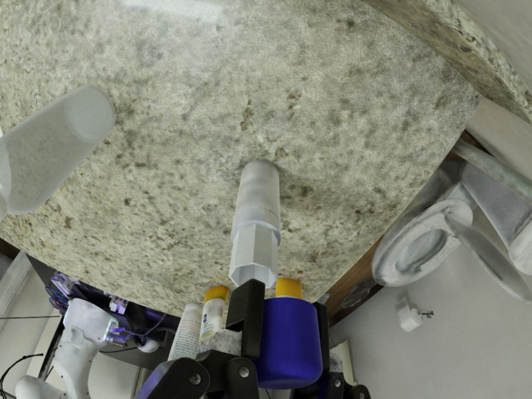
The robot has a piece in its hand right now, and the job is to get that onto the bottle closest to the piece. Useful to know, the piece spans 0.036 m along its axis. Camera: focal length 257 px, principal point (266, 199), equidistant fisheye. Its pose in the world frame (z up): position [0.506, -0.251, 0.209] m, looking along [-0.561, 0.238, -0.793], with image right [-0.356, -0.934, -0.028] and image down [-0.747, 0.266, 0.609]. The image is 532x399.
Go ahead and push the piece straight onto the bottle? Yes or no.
No. Move the piece 15.7 mm left and 12.9 mm away from the camera. Then slide it straight on.
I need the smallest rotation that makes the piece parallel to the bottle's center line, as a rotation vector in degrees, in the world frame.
[-2, 0, 0]
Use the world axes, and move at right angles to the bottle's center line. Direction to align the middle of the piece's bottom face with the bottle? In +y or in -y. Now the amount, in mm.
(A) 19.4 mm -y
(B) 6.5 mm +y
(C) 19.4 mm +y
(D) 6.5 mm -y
C
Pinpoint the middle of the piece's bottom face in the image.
(280, 315)
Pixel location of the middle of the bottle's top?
(253, 277)
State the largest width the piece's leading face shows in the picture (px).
72 px
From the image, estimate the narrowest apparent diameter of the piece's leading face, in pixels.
33 px
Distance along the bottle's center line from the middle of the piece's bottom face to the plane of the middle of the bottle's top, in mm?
32.1 mm
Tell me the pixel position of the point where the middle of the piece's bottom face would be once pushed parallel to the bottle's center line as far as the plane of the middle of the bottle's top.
(280, 265)
